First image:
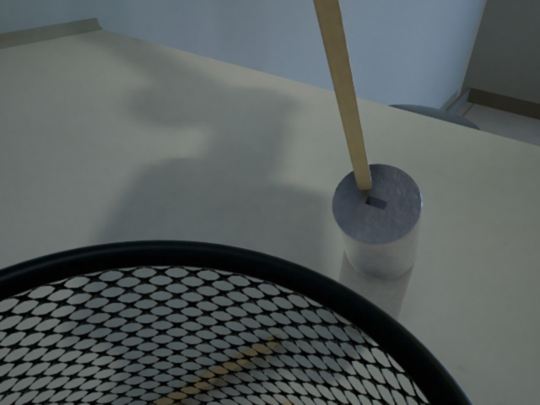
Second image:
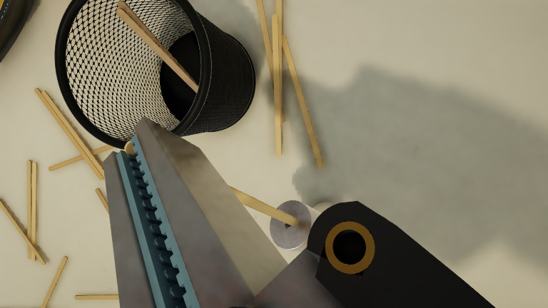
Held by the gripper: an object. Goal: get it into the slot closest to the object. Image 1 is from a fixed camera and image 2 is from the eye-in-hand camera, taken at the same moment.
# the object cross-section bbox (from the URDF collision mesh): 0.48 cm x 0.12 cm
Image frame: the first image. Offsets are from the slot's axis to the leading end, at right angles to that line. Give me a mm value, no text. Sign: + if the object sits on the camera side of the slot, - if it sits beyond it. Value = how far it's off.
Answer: -5.4
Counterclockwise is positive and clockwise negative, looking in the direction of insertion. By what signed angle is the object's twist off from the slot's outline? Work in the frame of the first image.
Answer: +25°
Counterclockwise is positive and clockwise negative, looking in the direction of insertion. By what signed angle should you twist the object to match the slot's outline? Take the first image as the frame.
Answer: -25°
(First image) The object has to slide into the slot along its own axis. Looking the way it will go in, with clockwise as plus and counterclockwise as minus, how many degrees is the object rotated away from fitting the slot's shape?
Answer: -25°
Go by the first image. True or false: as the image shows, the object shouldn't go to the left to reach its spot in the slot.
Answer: True
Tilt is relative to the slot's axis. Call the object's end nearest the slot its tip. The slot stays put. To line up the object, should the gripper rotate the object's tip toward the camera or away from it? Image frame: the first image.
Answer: Rotate the tip 2° away from the camera.
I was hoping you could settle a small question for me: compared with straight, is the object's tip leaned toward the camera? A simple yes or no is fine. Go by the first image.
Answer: Yes
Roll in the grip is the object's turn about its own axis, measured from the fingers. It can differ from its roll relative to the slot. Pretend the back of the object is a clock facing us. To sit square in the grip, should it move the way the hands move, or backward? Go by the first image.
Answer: It should move the way the hands move, 14°.
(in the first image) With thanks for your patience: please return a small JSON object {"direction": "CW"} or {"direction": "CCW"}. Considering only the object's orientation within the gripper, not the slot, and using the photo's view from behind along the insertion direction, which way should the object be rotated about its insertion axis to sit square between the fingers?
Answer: {"direction": "CW"}
